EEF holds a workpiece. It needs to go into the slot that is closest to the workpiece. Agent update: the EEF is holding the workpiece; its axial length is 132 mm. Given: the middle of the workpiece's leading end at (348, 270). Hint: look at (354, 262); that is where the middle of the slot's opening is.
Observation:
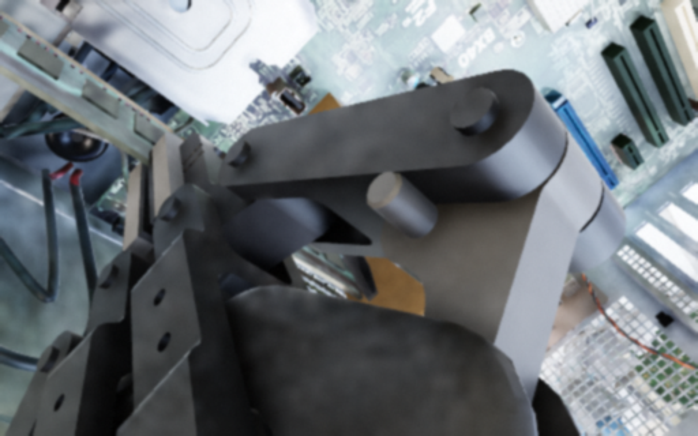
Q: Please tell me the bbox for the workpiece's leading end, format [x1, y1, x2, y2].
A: [334, 244, 363, 300]
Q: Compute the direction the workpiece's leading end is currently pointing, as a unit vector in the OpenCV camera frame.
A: [0.65, 0.49, 0.57]
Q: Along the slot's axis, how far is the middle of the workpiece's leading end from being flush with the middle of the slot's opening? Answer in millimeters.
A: 2.6 mm
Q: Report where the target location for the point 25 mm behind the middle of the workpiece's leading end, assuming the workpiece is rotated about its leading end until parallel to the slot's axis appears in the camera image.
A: (298, 237)
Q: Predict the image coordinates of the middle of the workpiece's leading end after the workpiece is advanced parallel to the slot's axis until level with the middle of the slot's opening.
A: (353, 273)
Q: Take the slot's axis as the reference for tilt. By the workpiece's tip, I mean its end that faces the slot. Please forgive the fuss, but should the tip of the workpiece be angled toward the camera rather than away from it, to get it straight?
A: No
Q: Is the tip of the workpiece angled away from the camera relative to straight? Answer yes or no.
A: no
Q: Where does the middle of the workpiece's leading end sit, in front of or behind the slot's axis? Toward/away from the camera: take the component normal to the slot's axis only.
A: in front
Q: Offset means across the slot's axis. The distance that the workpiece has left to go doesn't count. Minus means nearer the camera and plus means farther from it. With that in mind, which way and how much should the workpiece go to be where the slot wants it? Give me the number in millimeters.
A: +2.7 mm
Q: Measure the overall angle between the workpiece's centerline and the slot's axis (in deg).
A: 2
